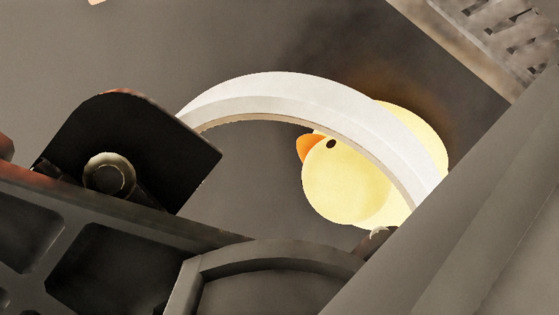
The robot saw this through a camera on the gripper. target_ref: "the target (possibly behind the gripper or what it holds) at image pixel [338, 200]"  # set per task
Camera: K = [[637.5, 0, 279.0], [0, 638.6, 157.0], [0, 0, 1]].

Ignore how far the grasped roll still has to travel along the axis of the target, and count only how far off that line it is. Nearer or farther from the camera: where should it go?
nearer
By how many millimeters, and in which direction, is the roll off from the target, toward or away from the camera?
7 mm away from the camera
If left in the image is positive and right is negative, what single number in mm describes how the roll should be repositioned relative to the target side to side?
-10 mm
